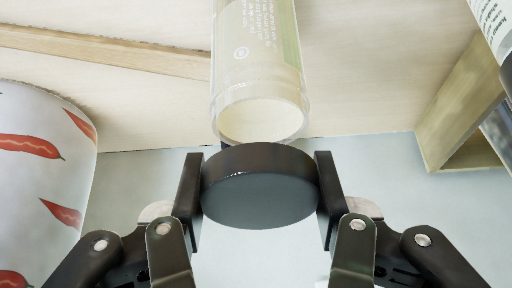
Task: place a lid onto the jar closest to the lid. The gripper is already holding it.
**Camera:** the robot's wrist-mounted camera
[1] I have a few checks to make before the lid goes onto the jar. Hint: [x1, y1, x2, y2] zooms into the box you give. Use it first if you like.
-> [170, 40, 360, 230]
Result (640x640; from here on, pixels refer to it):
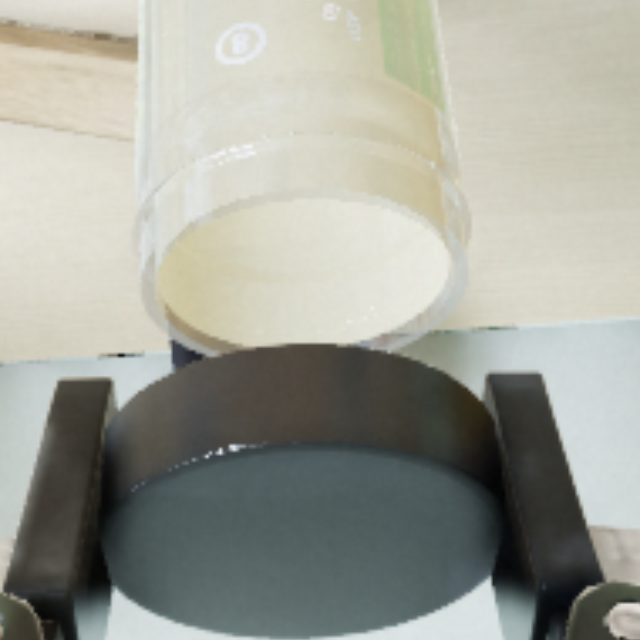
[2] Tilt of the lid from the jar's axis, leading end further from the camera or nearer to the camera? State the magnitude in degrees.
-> 8° further
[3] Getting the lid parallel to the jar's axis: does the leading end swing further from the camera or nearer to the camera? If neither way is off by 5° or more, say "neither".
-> nearer
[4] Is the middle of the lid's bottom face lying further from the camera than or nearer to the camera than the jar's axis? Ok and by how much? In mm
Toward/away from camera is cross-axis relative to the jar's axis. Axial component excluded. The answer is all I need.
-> 1 mm nearer
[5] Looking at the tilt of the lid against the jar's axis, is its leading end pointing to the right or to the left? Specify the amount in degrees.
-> 0°
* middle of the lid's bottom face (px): x=299, y=463
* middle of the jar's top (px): x=304, y=290
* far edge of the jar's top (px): x=308, y=369
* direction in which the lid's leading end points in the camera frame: [-0.03, -0.79, 0.61]
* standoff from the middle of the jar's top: 26 mm
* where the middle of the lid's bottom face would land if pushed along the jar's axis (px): x=289, y=288
